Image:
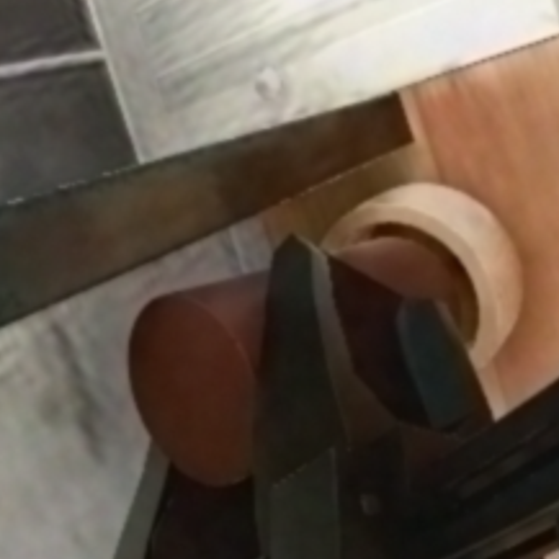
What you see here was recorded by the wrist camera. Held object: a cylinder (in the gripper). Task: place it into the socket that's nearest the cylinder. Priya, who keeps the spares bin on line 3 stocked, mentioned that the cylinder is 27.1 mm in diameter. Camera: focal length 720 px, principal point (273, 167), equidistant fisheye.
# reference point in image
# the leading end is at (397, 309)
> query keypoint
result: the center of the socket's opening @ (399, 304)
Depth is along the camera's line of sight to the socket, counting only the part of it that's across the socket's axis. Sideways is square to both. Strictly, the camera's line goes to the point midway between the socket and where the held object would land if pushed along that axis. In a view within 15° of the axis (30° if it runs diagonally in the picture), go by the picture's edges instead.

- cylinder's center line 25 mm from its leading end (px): (311, 345)
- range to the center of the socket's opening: 14.0 cm
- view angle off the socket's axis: 36°
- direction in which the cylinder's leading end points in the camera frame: [0.67, -0.08, 0.73]
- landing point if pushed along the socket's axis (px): (411, 297)
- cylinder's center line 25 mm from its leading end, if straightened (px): (325, 369)
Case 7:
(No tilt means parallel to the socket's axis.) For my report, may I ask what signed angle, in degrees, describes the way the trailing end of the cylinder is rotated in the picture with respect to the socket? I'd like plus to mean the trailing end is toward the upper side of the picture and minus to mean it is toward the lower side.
+10°
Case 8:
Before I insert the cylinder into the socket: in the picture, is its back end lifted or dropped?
Lifted
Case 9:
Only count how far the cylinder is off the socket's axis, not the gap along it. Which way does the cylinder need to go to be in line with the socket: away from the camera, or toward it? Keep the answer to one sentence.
It needs to go away from the camera.
